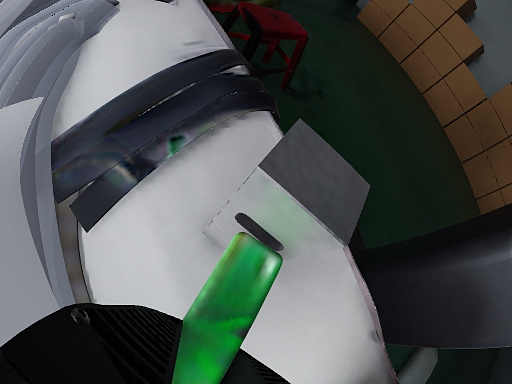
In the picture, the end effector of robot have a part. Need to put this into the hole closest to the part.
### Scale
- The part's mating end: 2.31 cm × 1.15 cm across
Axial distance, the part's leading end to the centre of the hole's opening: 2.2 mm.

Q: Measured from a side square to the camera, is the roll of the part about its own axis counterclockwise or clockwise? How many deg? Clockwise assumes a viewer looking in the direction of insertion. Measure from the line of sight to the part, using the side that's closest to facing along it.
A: 9° clockwise
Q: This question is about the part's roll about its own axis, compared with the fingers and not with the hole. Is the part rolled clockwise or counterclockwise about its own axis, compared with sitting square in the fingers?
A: Counterclockwise
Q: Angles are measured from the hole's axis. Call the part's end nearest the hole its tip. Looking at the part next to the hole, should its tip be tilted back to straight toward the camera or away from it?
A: Its tip should be tilted back toward the camera.
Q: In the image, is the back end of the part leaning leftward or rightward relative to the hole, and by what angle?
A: Rightward, 5°
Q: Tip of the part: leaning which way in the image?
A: Left
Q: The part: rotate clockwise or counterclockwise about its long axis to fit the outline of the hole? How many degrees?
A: 6° clockwise
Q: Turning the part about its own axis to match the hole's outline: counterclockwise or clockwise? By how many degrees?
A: 6° clockwise
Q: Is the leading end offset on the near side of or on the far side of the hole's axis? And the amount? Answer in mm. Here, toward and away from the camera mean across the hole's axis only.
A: 4.1 mm to the far side
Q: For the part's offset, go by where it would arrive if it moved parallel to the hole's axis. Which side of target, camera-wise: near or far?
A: Far.
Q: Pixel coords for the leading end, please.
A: [260, 244]
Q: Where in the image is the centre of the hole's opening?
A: [259, 233]
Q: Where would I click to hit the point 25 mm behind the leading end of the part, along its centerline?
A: [231, 296]
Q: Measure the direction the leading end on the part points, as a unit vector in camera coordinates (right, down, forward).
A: [0.45, -0.69, 0.56]
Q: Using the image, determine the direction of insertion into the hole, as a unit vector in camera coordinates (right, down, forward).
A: [0.54, -0.68, 0.50]
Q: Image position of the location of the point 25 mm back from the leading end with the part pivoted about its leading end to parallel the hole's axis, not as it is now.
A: [226, 293]
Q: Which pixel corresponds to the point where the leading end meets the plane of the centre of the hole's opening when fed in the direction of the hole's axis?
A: [263, 240]
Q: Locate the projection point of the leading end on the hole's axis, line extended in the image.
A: [256, 237]
